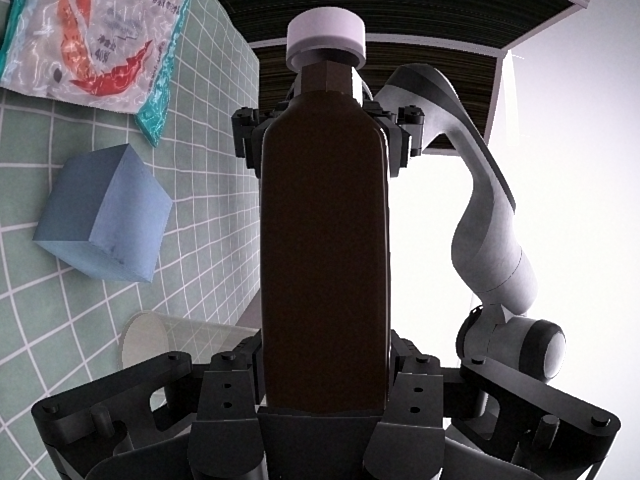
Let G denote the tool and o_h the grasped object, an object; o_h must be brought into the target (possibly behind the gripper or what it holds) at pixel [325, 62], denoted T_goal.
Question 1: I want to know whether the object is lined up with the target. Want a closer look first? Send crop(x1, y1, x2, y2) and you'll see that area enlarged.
crop(200, 40, 510, 350)
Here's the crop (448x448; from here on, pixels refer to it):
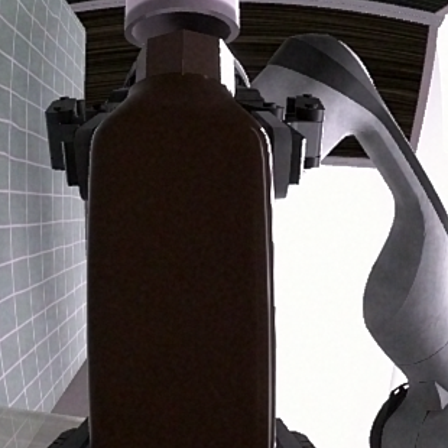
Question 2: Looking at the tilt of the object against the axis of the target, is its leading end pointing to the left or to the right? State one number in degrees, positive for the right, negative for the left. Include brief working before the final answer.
Leading end at (184, 56)
50 mm back along its center line: (184, 204)
If it were straight, that would be at (186, 208)
The difference has a component of 1.9 px to the left
At about 3.33 px/mm, that's 1.9 / 3.33 = 0.6 mm
Its tail end leans asin(0.6 / 50) = 1° that way, so its leading end points to the right
So: 1
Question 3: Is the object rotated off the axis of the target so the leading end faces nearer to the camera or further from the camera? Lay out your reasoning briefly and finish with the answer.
If it were straight, the object would be seen about 70° from end-on
It's seen about 57° from end-on
Its tail end leans 70 - 57 = 13° nearer to the camera, so its leading end points further from the camera
So: Further
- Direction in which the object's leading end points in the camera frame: [0.01, -1.00, 0.02]
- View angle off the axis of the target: 66 deg
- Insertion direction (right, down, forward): [-0.01, -0.98, -0.21]
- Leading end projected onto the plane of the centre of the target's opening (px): (184, 32)
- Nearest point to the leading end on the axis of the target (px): (181, 55)
